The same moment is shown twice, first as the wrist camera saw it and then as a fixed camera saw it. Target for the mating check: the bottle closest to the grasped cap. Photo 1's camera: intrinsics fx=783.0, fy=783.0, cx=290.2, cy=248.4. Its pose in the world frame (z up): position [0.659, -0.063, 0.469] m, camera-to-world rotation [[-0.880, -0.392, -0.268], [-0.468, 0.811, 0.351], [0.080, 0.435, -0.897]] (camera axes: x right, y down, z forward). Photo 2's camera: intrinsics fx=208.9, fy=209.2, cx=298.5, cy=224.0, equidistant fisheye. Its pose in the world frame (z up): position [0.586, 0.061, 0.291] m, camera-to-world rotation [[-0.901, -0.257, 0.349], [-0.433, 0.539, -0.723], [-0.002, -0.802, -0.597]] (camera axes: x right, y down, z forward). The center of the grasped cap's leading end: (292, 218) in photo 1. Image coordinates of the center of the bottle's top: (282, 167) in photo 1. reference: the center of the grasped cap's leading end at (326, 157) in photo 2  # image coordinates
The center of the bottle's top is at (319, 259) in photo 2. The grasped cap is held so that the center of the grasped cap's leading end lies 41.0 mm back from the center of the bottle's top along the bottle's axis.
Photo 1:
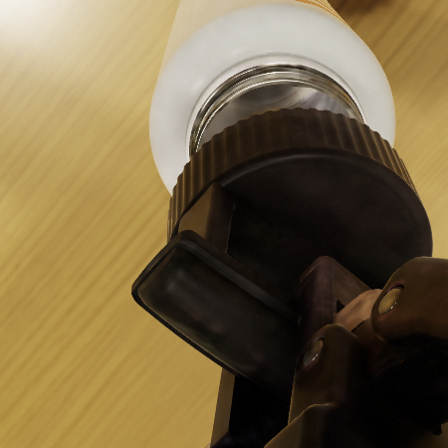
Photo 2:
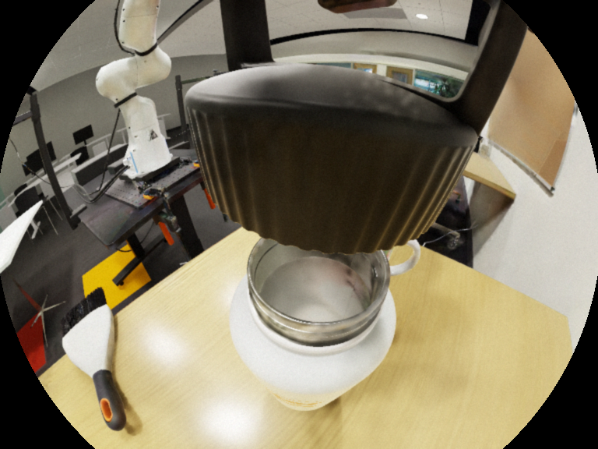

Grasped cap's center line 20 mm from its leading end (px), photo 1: (300, 261)
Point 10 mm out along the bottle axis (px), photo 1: (285, 178)
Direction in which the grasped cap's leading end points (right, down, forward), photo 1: [-0.11, -0.59, 0.80]
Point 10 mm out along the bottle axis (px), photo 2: (321, 240)
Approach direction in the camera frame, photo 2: [0.00, 0.80, 0.60]
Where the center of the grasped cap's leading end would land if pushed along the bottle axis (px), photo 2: (319, 259)
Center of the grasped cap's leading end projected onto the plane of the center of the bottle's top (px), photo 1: (281, 167)
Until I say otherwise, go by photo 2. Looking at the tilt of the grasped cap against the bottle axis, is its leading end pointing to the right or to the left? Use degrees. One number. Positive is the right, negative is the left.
-3.6
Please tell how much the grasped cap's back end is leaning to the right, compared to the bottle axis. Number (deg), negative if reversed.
3.6
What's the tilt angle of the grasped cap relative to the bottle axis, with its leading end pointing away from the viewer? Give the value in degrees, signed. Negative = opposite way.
9.9
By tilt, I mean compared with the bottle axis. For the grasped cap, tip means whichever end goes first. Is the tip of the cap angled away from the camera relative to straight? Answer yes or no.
yes
